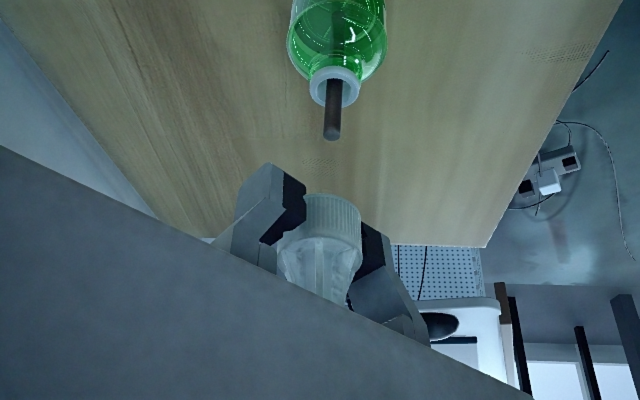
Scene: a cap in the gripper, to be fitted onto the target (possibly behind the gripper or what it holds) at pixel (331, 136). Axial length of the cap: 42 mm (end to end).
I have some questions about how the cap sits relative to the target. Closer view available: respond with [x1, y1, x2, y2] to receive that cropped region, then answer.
[160, 70, 420, 330]
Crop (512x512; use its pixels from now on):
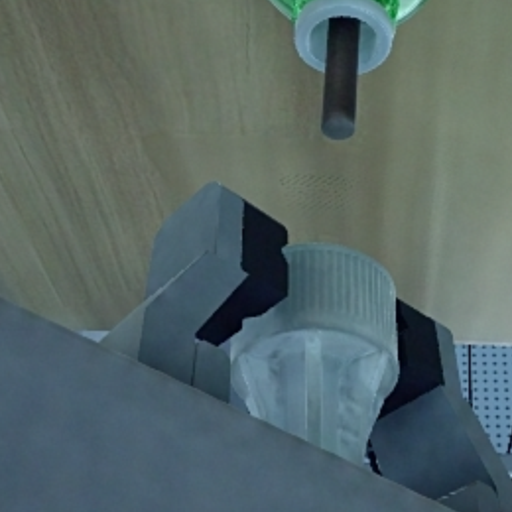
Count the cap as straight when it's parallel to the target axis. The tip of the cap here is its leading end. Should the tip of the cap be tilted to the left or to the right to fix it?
The tip should be tilted to the right.
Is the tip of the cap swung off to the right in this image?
No.
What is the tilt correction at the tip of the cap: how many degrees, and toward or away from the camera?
11° toward the camera
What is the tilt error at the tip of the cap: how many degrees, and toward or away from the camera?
11° away from the camera
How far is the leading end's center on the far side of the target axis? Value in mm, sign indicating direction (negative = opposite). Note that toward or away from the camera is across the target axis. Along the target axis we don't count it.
0.1
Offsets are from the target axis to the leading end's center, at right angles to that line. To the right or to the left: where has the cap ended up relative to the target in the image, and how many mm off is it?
To the left, 2.6 mm
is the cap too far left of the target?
yes
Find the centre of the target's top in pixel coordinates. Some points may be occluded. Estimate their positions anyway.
(338,130)
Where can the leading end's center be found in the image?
(313,295)
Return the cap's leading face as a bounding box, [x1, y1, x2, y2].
[231, 239, 395, 344]
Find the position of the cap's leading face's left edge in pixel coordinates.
(231,294)
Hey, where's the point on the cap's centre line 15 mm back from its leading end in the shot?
(314,366)
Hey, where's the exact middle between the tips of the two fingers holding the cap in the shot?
(311,271)
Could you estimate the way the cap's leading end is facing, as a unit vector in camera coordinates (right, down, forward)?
[-0.01, -0.74, 0.67]
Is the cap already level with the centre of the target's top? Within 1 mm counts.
No
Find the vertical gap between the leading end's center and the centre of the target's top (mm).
37.8
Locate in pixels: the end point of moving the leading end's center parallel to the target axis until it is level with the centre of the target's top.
(324,129)
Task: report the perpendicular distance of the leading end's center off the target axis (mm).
2.6
